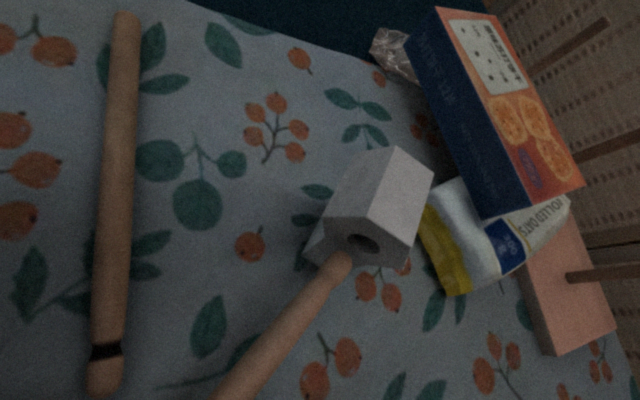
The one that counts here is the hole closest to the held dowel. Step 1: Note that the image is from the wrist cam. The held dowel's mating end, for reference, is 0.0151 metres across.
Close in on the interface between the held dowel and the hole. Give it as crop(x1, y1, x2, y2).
crop(280, 210, 420, 350)
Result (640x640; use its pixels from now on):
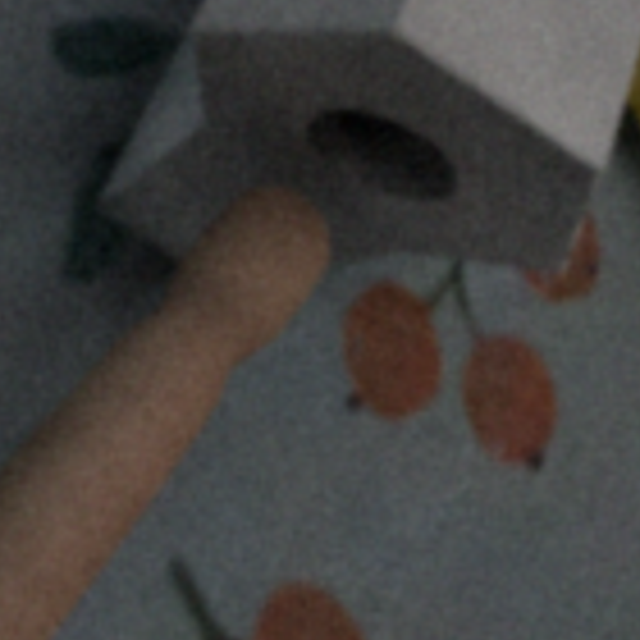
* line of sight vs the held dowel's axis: 69.7°
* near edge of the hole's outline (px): (396, 122)
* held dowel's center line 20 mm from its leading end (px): (208, 322)
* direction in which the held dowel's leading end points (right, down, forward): [0.63, -0.65, 0.42]
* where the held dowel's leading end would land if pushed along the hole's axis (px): (317, 175)

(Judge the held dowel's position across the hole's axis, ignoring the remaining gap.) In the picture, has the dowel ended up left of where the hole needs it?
Yes

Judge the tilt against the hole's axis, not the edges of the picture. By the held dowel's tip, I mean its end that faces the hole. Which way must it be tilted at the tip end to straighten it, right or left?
left

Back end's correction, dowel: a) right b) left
a
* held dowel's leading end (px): (305, 201)
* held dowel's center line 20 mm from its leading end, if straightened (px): (244, 343)
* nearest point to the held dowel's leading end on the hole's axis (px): (369, 183)

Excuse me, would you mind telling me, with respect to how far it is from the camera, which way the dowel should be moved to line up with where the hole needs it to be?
Nearer the camera

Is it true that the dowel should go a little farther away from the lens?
No
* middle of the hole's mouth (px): (380, 155)

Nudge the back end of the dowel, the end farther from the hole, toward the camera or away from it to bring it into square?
Toward the camera
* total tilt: 14.6°
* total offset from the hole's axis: 14 mm
